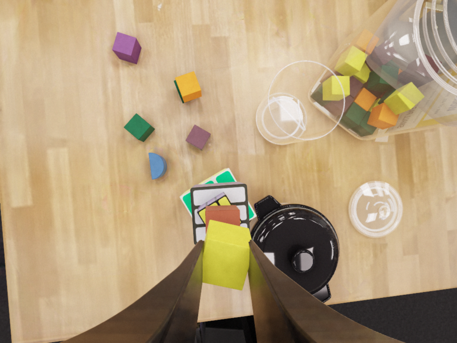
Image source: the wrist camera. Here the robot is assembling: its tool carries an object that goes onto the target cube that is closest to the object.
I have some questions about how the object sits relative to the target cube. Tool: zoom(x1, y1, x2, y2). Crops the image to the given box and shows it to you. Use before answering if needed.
zoom(170, 180, 280, 290)
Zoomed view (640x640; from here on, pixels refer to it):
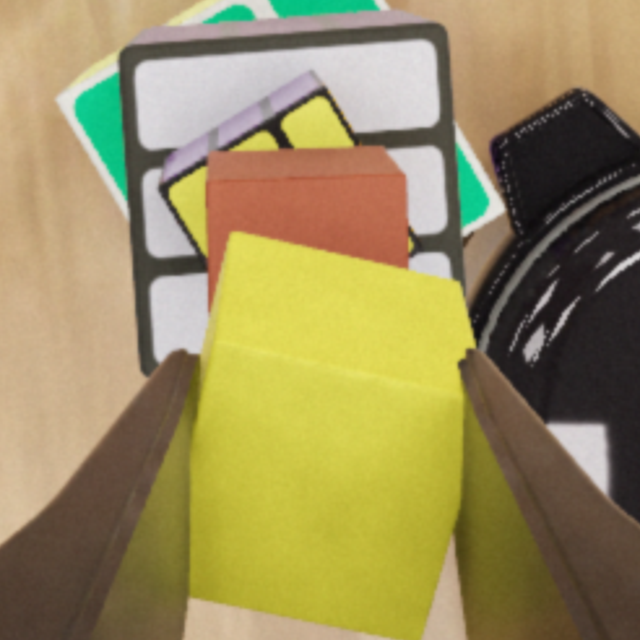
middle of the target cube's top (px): (309, 279)
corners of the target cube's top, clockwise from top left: (203, 181), (408, 172), (413, 376), (209, 387)
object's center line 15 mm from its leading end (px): (319, 435)
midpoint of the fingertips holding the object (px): (314, 376)
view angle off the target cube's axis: 14°
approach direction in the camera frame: [-0.09, 0.00, 1.00]
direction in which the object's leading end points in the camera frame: [-0.02, -0.19, 0.98]
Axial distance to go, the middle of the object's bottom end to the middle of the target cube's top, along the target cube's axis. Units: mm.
Unclear from nearly end-on: roughly 15 to 34 mm. A look from the side would settle it.
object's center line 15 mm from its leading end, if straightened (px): (329, 407)
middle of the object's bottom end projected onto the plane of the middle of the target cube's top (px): (306, 306)
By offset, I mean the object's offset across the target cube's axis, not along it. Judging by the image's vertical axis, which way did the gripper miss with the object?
Down
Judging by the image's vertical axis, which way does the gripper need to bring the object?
Up
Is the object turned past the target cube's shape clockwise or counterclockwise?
clockwise
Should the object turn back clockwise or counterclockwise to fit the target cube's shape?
counterclockwise
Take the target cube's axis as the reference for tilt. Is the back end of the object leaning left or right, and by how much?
Left, 4°
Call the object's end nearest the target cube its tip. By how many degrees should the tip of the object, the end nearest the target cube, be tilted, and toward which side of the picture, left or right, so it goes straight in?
4° to the left
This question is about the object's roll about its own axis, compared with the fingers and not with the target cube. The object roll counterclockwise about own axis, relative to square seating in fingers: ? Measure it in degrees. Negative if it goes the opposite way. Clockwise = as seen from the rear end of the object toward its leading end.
-13
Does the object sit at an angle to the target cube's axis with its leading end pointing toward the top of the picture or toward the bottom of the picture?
up
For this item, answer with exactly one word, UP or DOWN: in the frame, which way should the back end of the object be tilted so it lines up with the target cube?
UP
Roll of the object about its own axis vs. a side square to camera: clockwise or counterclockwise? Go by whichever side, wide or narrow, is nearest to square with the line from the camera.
clockwise
